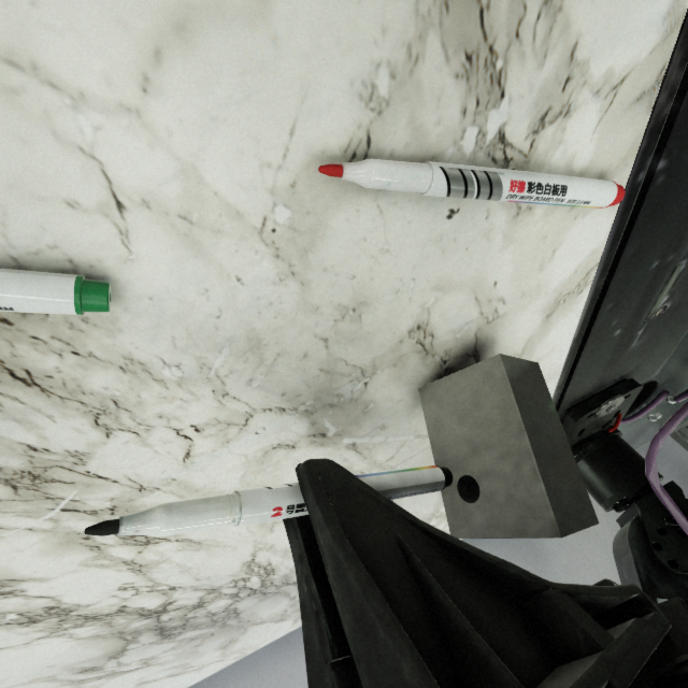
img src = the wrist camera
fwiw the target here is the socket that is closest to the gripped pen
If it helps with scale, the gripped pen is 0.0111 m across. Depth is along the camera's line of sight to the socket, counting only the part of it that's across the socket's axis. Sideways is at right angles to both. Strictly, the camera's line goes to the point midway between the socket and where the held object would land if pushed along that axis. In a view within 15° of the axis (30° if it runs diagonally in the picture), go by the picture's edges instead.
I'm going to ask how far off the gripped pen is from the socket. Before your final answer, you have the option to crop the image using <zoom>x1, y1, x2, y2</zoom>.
<zoom>370, 380, 510, 520</zoom>
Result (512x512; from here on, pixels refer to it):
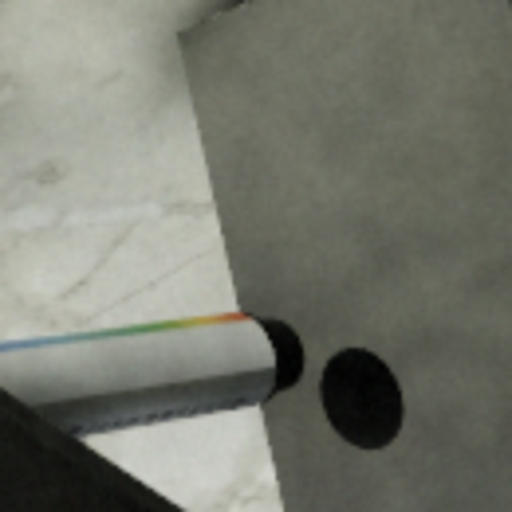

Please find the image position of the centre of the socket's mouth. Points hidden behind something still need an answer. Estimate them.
[360, 398]

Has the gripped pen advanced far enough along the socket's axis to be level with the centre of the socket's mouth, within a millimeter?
No

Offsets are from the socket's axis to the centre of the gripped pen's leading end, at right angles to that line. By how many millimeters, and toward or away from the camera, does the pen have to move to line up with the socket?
3.2 mm away from the camera.

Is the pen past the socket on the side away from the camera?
No

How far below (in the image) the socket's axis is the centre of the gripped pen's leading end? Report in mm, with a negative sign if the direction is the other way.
-6.7

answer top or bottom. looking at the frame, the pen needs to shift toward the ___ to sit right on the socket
bottom

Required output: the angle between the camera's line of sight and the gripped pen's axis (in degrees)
38°

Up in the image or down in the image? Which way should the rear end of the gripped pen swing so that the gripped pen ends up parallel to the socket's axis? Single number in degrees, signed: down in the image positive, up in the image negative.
-1

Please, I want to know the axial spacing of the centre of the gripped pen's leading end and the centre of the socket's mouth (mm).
19.2 mm

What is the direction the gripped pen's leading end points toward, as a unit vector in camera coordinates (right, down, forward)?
[0.80, 0.13, 0.59]

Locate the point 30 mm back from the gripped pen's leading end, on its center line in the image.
[112, 378]

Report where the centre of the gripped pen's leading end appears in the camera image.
[277, 353]

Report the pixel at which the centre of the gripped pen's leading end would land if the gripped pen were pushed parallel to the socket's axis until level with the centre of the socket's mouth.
[367, 343]

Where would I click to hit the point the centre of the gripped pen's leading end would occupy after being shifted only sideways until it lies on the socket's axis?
[270, 411]

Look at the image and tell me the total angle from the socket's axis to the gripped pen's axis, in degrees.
1°
